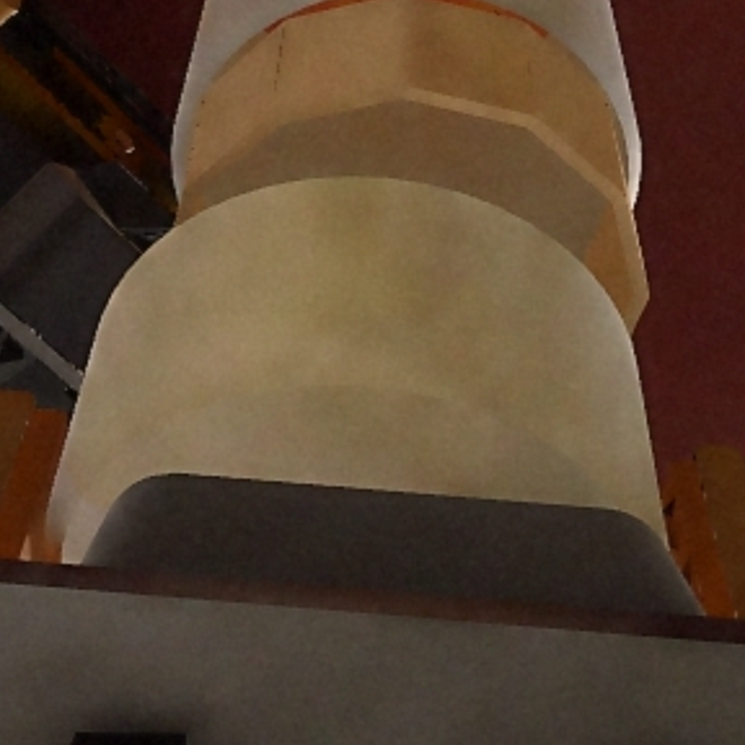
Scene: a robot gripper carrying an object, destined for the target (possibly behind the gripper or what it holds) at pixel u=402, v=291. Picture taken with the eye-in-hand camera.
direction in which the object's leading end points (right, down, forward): [0.06, -0.50, 0.86]
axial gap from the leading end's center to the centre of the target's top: 10.1 mm
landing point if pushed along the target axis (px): (365, 326)
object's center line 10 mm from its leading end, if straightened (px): (358, 479)
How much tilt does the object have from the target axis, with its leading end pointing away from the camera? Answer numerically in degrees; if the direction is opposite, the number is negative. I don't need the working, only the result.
1
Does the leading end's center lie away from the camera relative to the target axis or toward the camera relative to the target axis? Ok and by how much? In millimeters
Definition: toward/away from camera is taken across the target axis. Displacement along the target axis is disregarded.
away, 4.6 mm
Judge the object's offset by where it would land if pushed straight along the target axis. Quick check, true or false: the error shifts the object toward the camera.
False
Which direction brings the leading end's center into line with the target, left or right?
right
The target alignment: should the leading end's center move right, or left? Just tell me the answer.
right
